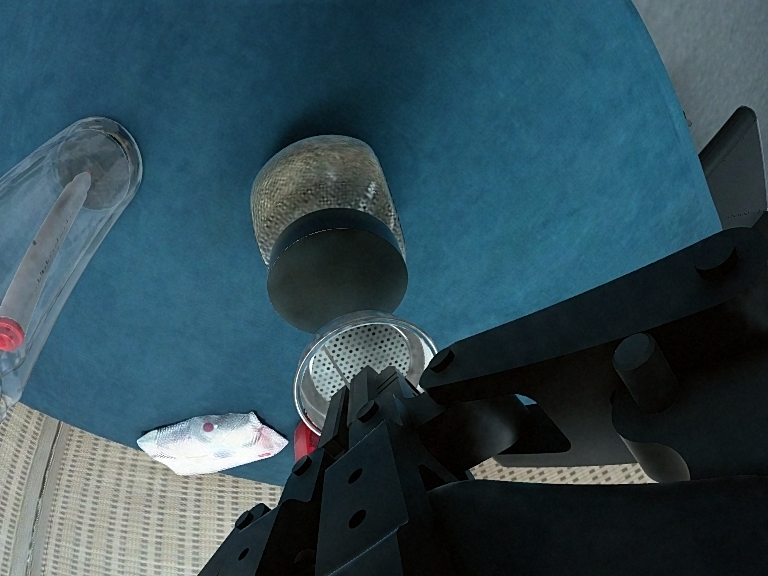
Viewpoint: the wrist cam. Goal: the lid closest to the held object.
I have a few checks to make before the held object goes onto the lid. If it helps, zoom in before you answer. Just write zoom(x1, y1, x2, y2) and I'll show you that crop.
zoom(190, 160, 480, 450)
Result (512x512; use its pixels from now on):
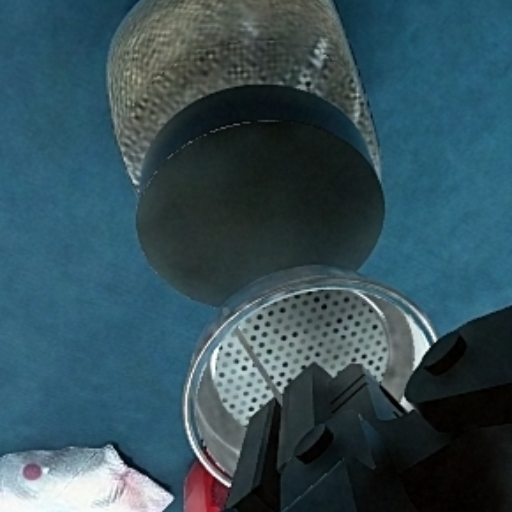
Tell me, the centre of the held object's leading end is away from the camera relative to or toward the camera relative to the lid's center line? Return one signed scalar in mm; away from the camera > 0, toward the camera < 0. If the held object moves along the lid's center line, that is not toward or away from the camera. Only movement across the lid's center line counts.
-1.6
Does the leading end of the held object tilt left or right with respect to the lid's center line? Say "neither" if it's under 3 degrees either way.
Left
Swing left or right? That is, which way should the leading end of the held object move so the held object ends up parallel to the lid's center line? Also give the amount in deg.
Right, 7.8 degrees
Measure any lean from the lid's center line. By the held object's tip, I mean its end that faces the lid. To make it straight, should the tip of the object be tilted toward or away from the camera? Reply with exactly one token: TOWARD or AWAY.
TOWARD
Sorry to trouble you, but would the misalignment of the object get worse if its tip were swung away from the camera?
Yes
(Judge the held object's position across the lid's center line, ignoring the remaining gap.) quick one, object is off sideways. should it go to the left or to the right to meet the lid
to the left
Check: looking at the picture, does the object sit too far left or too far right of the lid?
Too far right
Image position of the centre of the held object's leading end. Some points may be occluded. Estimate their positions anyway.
(303, 366)
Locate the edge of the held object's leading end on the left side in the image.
(197, 389)
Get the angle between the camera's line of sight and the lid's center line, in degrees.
40.9 degrees
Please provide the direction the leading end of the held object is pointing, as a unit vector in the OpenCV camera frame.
[-0.28, -0.31, 0.91]
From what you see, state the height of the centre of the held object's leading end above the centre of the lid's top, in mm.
46.3 mm
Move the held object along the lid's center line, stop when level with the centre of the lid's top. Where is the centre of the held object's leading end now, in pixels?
(278, 220)
